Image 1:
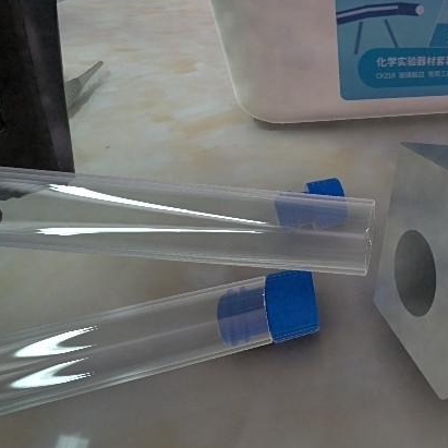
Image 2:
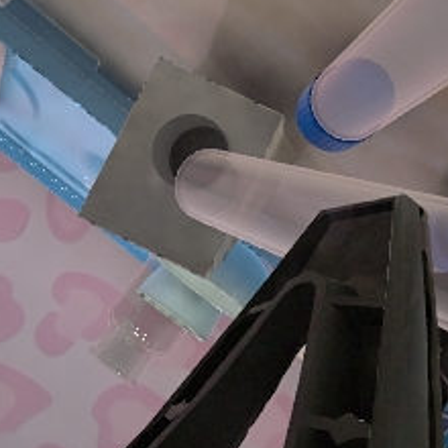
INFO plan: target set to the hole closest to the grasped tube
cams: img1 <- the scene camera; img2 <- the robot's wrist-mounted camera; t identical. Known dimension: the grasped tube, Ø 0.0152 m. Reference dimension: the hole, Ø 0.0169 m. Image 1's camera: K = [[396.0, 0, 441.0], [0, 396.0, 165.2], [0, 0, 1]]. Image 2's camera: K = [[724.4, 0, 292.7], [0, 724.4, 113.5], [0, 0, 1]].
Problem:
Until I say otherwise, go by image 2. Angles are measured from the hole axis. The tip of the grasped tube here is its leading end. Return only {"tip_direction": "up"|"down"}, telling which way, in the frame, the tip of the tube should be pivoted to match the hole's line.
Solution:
{"tip_direction": "down"}

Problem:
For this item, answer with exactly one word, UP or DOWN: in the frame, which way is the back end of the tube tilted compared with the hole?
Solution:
DOWN

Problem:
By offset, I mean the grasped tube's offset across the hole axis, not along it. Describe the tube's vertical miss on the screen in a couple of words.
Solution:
Too far down

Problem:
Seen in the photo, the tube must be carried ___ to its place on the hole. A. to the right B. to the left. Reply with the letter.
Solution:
B

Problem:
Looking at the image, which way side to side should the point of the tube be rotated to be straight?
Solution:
Right

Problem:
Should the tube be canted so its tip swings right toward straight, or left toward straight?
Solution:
Right
